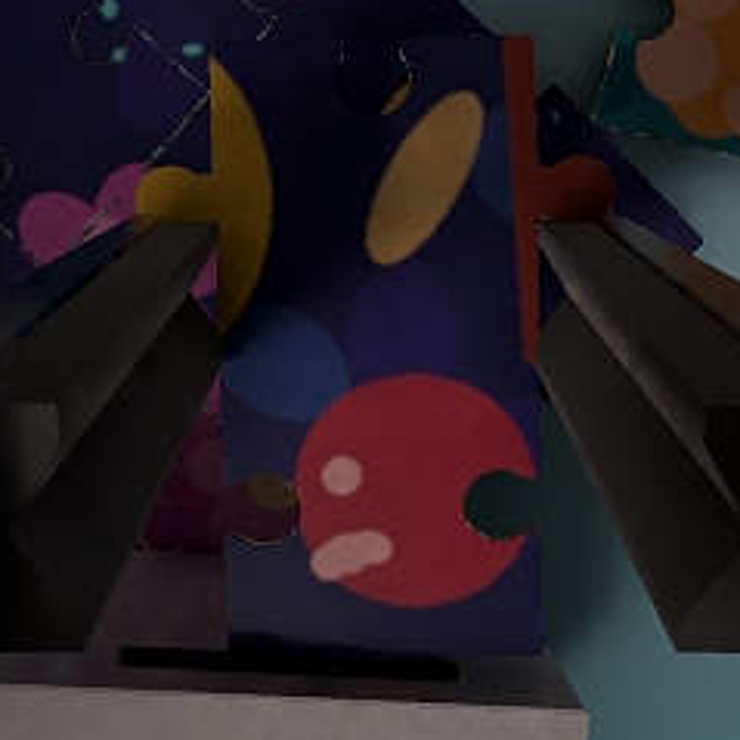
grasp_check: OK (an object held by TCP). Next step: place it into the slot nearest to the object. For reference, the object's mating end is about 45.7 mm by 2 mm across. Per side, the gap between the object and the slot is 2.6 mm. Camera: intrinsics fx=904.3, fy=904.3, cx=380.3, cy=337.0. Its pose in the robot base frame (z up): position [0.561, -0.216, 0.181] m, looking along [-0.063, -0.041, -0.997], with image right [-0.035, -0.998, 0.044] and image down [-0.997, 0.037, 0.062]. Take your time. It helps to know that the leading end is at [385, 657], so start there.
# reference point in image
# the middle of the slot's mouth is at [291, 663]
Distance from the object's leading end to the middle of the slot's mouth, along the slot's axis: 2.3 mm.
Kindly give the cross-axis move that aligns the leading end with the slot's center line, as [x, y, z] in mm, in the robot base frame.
[1.5, 13.5, -1.1]

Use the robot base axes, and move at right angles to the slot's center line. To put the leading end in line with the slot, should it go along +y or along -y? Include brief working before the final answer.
Move right ≈ -13.6 mm, along [-0.11, -0.99, 0.03]
Move farther from the camera ≈ 0.7 mm, along [0.00, -0.03, -1.00]
y: -13.6 × -0.99 + 0.7 × -0.03 = 13.4 mm
So: +y

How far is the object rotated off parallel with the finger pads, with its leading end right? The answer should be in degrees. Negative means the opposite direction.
2

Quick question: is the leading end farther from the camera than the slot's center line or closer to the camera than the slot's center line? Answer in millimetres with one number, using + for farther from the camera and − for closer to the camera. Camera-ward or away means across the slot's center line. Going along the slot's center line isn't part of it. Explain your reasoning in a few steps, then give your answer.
Leading end at [385, 657], slot at [291, 663]
Gap along the axis ≈ 2.3 mm
Pushed straight in, it lands at [384, 672]
Its miss has a component of 2.1 px closer to the camera
Scale that way ≈ 2.92 px/mm
Offset = 2.1 / 2.92 = 0.7 mm
So: -0.7

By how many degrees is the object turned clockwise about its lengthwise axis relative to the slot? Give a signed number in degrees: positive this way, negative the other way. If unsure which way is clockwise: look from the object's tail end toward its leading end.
4

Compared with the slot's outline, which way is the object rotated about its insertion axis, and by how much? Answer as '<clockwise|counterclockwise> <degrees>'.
clockwise 4

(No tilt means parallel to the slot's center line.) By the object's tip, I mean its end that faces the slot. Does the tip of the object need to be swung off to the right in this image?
No.

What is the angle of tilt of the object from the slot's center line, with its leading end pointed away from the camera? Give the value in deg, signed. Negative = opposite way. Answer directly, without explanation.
-1

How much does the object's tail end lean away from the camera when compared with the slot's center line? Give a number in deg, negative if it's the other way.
1

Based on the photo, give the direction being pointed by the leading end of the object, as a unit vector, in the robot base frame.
[-1.00, 0.01, 0.02]
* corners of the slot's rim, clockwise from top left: [119, 645], [460, 661], [467, 683], [108, 666]
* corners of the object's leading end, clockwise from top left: [231, 657], [540, 651], [542, 656], [229, 662]
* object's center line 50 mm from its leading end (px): [377, 313]
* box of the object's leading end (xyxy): [229, 651, 542, 662]
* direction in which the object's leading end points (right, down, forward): [0.02, 1.00, 0.04]
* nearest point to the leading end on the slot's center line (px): [292, 648]
